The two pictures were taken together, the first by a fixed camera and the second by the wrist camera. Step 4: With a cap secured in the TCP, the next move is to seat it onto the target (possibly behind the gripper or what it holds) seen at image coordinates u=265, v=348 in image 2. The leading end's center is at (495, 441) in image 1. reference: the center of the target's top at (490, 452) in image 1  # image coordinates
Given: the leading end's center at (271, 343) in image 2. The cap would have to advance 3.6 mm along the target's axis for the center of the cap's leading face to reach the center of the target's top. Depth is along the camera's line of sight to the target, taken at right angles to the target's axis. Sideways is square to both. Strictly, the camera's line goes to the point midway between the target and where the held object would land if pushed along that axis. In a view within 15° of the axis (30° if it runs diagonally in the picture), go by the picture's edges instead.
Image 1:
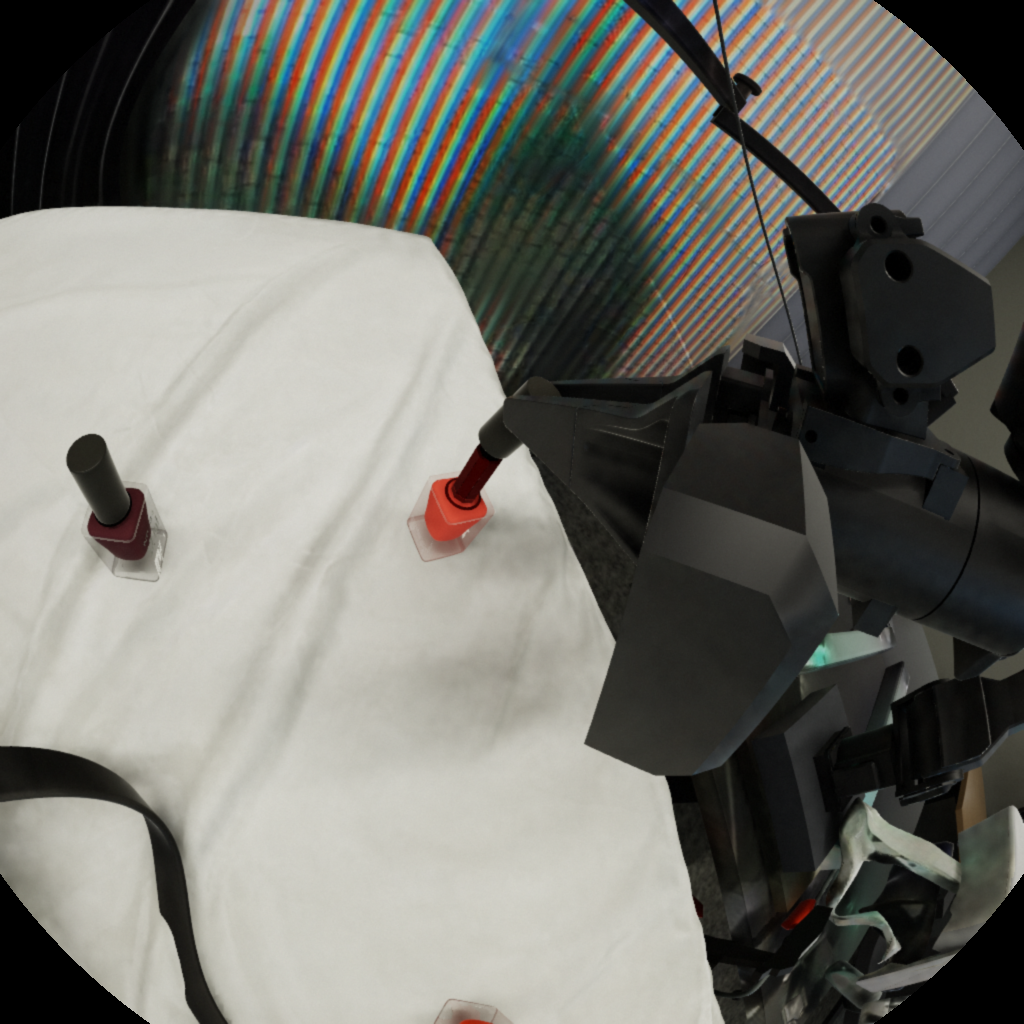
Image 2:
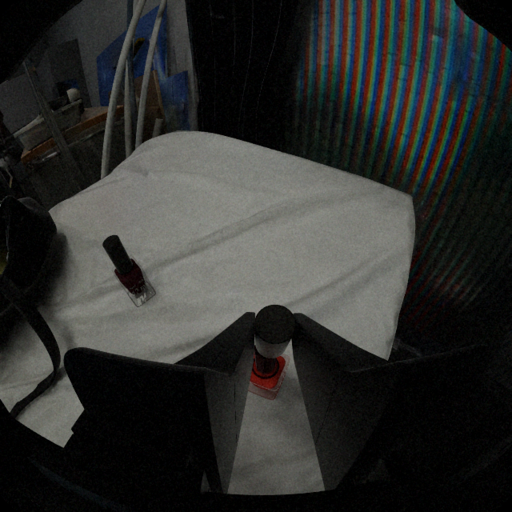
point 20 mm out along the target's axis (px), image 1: (511, 421)
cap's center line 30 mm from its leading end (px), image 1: (538, 401)
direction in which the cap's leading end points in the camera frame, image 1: [-0.56, 0.39, 0.73]
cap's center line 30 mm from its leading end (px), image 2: (274, 326)
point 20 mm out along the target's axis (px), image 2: (265, 333)
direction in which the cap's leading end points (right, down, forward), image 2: [0.01, 0.56, 0.83]
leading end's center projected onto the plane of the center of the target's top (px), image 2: (271, 345)
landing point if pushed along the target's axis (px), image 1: (491, 446)
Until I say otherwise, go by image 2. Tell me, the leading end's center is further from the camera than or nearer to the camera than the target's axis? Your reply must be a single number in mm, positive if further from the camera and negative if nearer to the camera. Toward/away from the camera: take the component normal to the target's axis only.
1.9
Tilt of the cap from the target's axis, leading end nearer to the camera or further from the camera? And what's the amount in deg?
further, 9.6°
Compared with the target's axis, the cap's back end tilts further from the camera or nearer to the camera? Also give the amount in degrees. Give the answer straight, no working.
nearer, 9.6°
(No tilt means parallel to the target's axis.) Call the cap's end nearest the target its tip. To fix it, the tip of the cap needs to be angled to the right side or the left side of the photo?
It needs to be angled to the right side.
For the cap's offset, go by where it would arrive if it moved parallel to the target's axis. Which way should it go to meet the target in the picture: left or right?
Left
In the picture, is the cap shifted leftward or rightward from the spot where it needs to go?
It's shifted rightward.
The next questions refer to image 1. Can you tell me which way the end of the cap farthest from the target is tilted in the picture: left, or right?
Right
